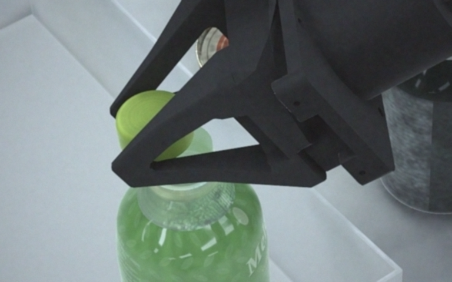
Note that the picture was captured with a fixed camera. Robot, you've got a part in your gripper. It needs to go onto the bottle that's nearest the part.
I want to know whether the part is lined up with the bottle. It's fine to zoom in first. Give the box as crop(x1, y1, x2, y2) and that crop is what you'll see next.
crop(90, 30, 280, 220)
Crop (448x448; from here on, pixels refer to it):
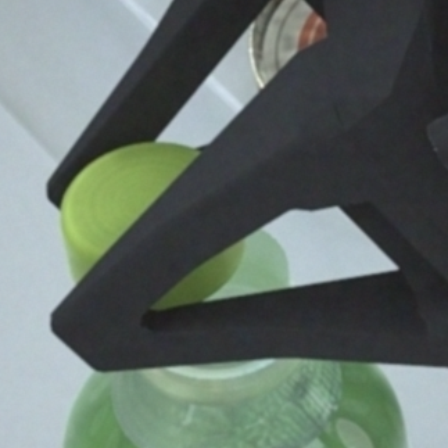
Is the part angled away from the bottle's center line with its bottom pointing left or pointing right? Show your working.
Bottom at [156, 249]
10 mm back along its center line: [147, 208]
If it were straight, that would be at [151, 208]
The difference has a component of 3.4 px left
At about 6.0 px/mm, that's 3.4 / 6.0 = 0.6 mm
Its rear end leans asin(0.6 / 10) = 3° that way, so its bottom points right
Answer: right
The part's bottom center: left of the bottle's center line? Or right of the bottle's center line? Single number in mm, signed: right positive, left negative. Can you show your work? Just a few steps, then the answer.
Bottom at [156, 249], bottle at [213, 273]
Gap along the axis ≈ 7.1 mm
Pushed straight on, it lands at [160, 278]
Its miss has a component of 53.8 px left
Scale that way ≈ 5.89 px/mm
Offset = 53.8 / 5.89 = 9.1 mm
Answer: -9.1
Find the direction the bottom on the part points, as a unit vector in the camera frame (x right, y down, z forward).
[0.12, 0.68, 0.73]
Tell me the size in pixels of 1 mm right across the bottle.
5.9
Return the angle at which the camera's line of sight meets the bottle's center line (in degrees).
43 deg
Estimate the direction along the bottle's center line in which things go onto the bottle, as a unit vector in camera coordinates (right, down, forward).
[0.06, 0.68, 0.73]
